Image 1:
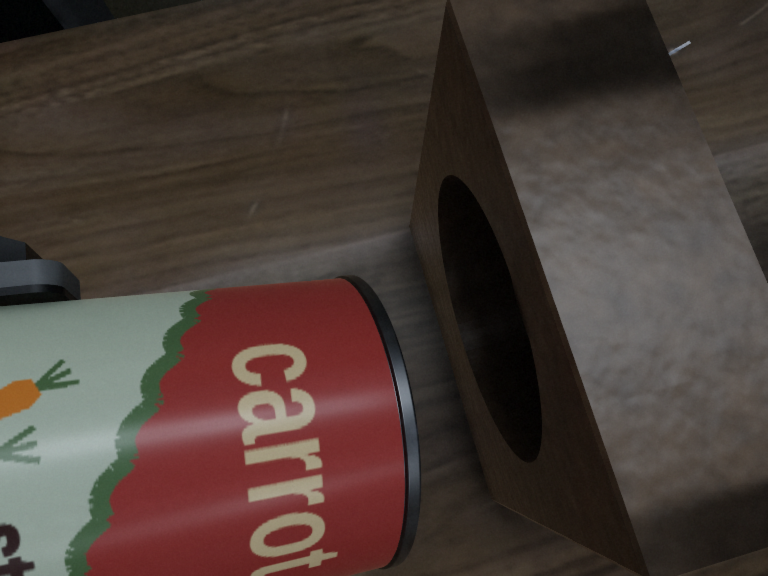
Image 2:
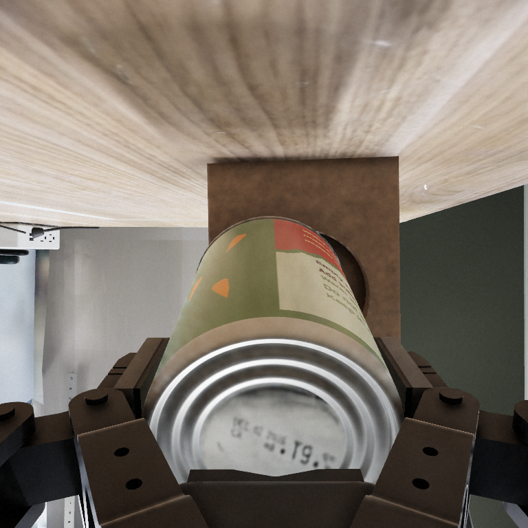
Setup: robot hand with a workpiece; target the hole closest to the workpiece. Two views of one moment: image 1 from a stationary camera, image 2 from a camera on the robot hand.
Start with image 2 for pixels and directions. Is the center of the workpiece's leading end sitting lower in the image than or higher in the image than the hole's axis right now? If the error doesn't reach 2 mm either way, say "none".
Higher
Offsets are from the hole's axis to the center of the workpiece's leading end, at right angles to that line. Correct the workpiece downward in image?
Yes
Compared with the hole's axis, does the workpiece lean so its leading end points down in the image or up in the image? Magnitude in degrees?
Up, 18°
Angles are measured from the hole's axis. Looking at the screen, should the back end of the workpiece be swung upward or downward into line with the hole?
upward
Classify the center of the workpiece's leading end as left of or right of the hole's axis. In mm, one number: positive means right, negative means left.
-14.1
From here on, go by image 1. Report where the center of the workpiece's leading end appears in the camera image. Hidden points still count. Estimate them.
[363, 415]
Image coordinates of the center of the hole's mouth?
[481, 317]
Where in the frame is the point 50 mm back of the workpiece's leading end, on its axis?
[134, 453]
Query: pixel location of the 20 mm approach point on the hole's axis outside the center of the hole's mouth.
[399, 340]
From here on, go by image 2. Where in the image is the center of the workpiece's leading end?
[269, 288]
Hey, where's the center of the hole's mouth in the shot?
[302, 295]
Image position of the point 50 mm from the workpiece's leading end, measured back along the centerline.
[270, 343]
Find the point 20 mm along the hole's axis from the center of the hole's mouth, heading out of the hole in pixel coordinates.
[301, 299]
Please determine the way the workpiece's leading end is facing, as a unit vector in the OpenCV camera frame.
[0.00, -0.33, 0.94]
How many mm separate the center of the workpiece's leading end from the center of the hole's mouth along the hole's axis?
32.4 mm
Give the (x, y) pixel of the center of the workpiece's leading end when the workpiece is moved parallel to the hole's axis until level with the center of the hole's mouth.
[275, 283]
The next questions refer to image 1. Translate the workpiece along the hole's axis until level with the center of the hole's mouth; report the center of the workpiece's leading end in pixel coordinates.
[495, 378]
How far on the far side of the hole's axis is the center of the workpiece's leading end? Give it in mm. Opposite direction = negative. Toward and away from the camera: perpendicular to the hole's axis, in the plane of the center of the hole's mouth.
5.1
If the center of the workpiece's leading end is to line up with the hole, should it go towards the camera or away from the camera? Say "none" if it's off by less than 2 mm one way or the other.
Towards
